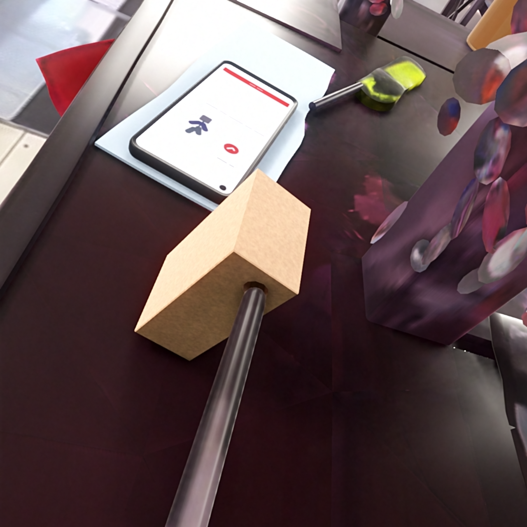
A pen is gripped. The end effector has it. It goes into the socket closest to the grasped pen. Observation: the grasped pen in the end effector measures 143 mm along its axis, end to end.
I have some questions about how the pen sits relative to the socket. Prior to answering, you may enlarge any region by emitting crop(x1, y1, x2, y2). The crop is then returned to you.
crop(200, 280, 310, 390)
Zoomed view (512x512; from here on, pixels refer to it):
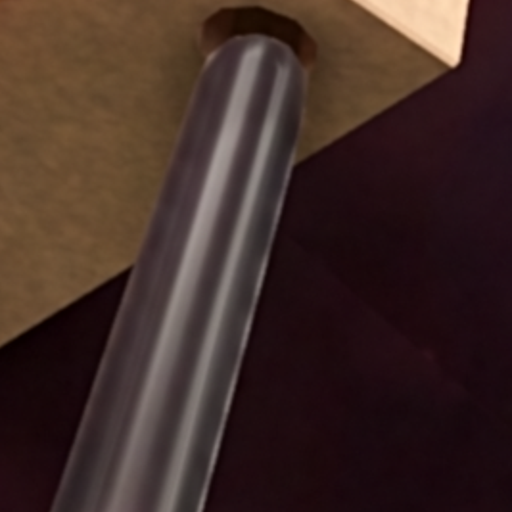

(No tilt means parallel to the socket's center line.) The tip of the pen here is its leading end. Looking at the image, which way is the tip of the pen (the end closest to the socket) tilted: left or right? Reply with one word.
right

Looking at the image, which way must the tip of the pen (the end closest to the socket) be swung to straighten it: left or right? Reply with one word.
left

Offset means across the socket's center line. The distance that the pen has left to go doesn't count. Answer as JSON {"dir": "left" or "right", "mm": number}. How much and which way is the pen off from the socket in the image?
{"dir": "right", "mm": 0.6}

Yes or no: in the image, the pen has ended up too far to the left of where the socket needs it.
No

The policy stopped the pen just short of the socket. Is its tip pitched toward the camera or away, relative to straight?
Its tip is pitched away from the camera.

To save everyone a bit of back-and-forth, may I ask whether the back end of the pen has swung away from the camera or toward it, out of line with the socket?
Toward
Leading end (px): [259, 69]
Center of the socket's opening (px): [257, 46]
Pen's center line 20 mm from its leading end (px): [208, 241]
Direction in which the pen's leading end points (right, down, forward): [0.17, -0.56, 0.81]
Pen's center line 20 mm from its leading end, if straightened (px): [211, 280]
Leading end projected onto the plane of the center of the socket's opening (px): [264, 48]
